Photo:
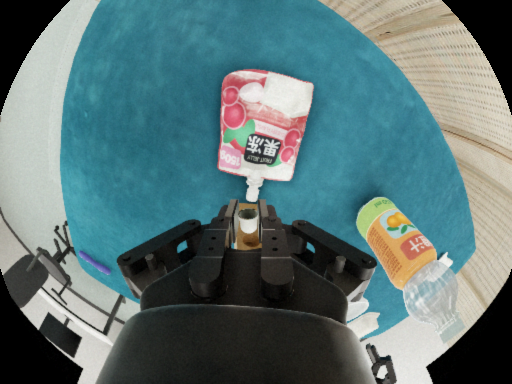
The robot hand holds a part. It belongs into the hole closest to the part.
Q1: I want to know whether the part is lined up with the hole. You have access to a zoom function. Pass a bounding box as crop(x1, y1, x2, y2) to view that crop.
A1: crop(200, 180, 300, 280)
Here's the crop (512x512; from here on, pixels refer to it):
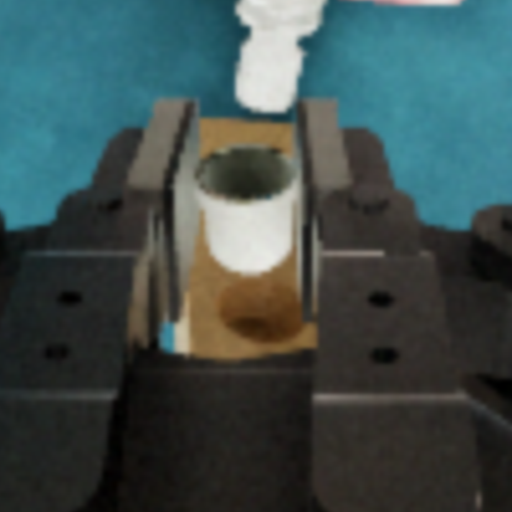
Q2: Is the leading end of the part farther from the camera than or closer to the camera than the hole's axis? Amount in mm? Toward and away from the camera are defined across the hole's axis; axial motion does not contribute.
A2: farther, 3.5 mm
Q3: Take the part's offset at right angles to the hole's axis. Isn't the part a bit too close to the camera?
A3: No
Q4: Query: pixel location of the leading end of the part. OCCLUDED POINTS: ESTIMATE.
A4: (250, 250)
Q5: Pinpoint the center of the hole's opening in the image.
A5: (263, 309)
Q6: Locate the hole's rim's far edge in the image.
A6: (267, 279)
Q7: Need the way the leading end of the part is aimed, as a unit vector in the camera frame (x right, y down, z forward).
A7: [0.02, 0.87, 0.49]
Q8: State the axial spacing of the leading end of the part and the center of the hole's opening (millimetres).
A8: 10.2 mm
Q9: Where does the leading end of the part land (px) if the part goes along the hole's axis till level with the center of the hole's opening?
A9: (243, 293)
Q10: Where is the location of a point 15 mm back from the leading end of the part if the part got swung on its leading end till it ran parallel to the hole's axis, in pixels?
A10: (261, 180)
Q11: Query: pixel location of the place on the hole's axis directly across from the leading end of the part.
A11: (270, 266)
